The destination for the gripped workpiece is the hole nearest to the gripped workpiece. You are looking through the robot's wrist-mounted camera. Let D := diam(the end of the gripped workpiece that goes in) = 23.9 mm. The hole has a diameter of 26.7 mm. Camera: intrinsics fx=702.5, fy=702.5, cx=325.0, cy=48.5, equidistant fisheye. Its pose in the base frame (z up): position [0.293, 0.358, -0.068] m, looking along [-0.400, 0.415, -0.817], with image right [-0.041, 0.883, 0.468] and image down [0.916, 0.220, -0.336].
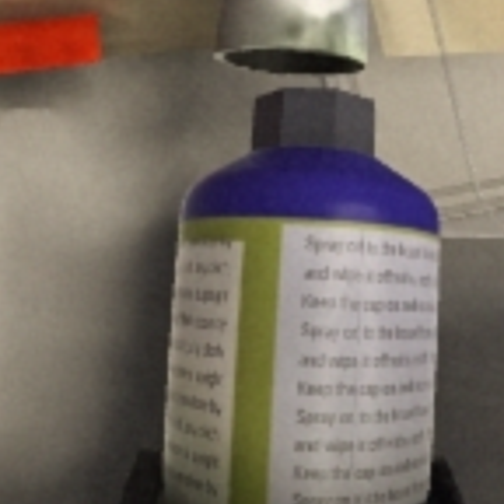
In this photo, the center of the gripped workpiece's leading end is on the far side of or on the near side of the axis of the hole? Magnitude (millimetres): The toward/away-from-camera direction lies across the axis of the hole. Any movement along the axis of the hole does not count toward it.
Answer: Unclear from this view: somewhere between 10.0 mm to the near side and 8.0 mm to the far side. I'd look again from closer, or from another side.
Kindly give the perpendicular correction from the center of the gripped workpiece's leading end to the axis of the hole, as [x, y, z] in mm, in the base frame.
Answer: [0.4, -6.5, -0.4]
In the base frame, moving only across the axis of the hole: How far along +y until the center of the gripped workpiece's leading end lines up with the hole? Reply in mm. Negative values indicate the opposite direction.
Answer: -6.5
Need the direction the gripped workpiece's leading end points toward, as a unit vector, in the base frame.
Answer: [-1.00, -0.01, 0.04]
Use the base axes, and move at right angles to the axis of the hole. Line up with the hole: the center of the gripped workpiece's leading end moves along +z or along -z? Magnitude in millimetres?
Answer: 0.4 mm -z
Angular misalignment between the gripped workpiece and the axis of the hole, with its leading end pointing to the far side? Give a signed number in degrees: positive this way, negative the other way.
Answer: 10
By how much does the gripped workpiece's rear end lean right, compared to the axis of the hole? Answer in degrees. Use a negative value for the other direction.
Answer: 0
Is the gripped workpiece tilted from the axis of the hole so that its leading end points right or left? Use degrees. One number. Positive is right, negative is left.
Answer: 0
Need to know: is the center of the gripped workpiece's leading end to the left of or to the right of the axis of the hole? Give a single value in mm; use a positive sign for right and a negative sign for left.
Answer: 6.0
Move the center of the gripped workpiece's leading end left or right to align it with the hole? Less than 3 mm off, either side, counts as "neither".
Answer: Left
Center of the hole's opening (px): (289, 62)
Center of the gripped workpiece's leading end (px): (316, 106)
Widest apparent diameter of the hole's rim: 133 px
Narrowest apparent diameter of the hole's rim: 23 px
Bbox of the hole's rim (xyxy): [223, 49, 356, 74]
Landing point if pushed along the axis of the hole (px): (319, 66)
